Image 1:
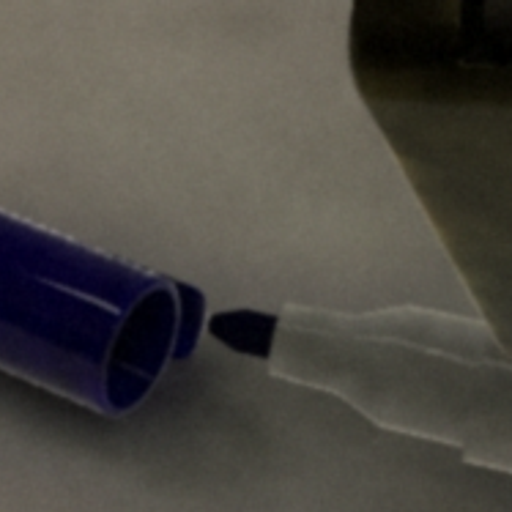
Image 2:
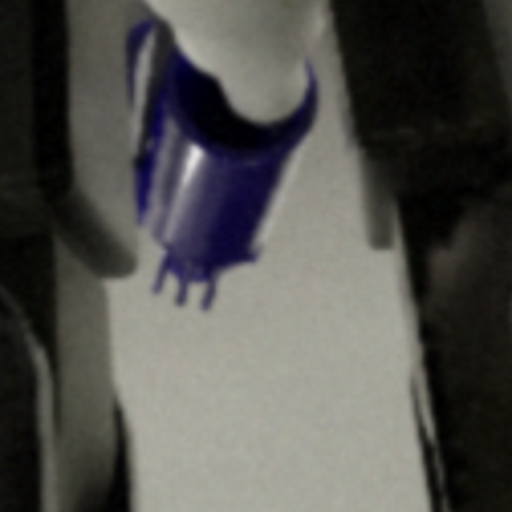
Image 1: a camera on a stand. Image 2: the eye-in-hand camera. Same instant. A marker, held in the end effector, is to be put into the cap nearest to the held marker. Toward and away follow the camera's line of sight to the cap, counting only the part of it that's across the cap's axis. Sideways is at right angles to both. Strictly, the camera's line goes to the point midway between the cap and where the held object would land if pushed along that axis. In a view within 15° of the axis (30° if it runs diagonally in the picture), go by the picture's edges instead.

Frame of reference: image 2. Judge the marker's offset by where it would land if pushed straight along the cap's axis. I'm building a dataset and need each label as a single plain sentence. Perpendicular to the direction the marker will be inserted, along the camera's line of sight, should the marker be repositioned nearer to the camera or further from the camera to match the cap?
It should be repositioned further from the camera.
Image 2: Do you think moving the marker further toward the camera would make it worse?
Yes
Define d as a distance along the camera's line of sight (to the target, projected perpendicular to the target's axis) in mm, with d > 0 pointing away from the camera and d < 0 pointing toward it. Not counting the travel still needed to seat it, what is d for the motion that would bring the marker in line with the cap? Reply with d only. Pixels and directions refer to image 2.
7
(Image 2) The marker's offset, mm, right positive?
4 mm
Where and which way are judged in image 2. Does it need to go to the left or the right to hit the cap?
left
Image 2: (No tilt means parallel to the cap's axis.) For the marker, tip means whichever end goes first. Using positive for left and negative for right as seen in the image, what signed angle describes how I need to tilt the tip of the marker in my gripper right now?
15°
